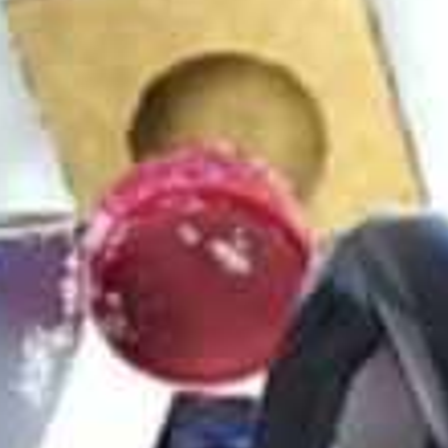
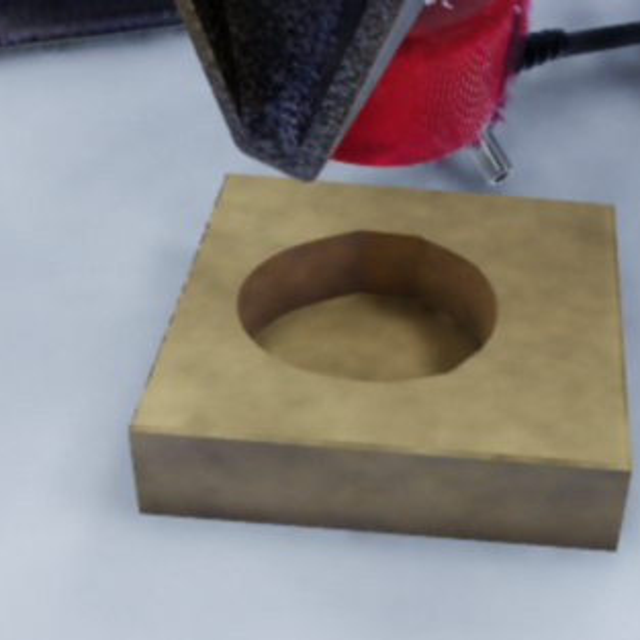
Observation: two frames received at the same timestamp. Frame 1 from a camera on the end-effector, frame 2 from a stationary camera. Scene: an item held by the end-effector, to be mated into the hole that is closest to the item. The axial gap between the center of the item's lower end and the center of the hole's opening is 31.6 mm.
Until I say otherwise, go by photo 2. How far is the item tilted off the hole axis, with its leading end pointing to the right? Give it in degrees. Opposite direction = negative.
-5
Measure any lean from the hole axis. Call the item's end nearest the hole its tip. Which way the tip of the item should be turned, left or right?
It should be turned to the right.
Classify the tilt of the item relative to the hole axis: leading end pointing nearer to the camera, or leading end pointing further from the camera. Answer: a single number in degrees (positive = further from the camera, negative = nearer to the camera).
+12
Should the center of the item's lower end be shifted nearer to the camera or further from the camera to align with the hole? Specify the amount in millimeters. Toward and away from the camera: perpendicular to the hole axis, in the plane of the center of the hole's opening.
nearer, 0.6 mm
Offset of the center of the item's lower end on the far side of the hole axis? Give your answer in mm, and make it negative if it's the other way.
+0.6
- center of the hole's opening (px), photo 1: (228, 144)
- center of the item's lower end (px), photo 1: (196, 239)
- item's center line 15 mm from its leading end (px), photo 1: (196, 280)
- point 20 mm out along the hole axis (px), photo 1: (211, 200)
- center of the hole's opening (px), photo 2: (371, 301)
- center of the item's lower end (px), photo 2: (375, 87)
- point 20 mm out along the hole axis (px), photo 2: (374, 173)
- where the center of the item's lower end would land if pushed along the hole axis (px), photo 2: (371, 299)
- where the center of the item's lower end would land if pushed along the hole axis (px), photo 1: (225, 145)
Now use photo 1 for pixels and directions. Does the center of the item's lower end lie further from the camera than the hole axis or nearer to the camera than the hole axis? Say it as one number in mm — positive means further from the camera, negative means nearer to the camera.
+0.4
